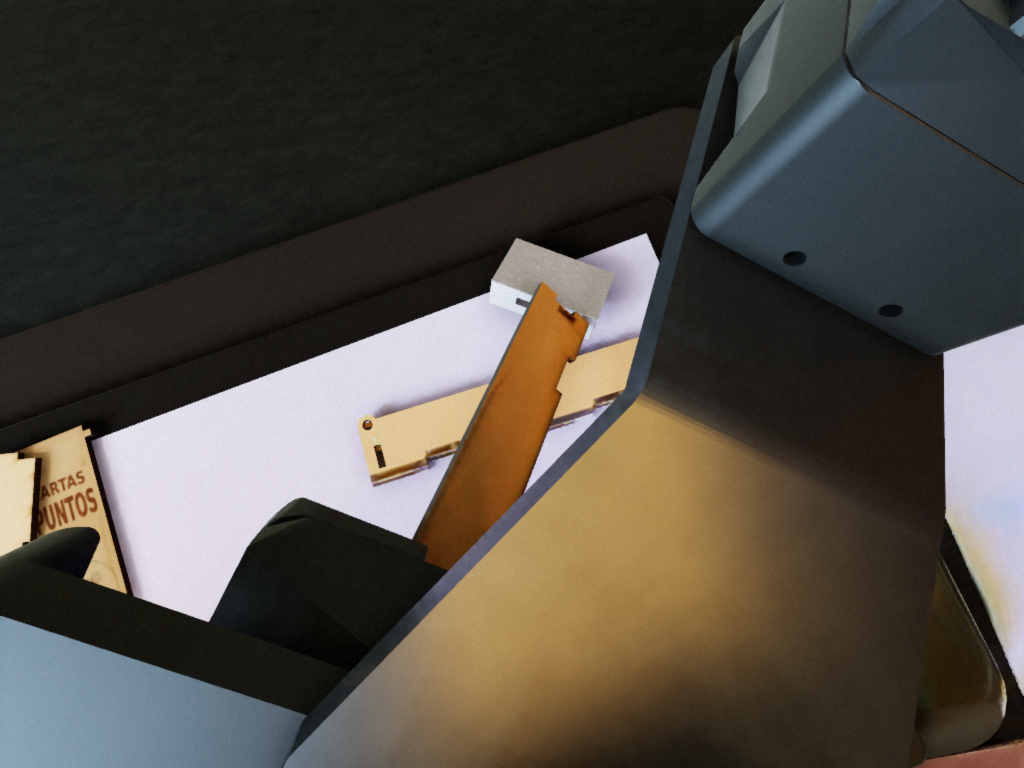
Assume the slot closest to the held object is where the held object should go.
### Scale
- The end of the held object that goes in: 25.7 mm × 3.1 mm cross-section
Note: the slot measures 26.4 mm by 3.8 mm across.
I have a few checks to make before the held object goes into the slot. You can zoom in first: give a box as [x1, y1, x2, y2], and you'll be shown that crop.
[340, 180, 680, 520]
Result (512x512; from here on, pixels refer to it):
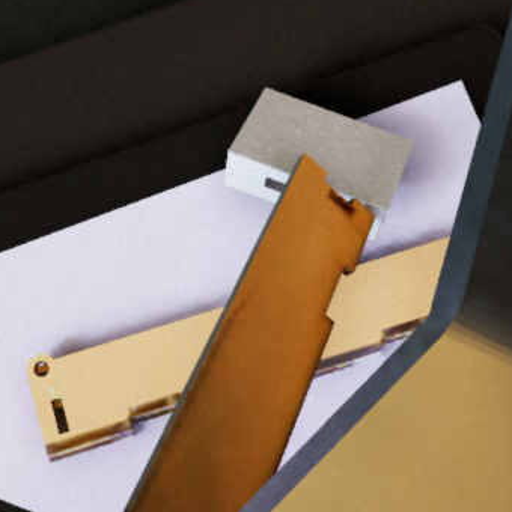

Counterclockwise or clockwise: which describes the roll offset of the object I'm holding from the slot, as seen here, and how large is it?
Clockwise, 29°.

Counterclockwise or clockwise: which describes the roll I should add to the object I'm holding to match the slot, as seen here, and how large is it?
Counterclockwise, 29°.

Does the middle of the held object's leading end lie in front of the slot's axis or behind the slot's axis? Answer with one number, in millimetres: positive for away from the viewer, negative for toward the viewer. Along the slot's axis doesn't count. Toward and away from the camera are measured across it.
-10.8

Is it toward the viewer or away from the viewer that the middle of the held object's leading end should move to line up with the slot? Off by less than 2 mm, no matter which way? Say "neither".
away

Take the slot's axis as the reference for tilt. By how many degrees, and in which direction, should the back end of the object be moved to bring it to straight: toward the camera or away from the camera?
2°, toward the camera

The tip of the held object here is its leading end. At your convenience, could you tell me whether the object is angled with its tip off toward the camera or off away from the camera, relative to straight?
Toward
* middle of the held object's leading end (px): (337, 187)
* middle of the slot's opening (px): (309, 198)
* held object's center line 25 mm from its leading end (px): (306, 257)
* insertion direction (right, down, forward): [0.35, -0.74, 0.57]
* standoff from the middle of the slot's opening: 2.7 mm
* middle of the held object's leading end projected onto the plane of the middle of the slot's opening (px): (340, 180)
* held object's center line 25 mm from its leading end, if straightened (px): (307, 255)
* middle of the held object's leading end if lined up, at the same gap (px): (306, 204)
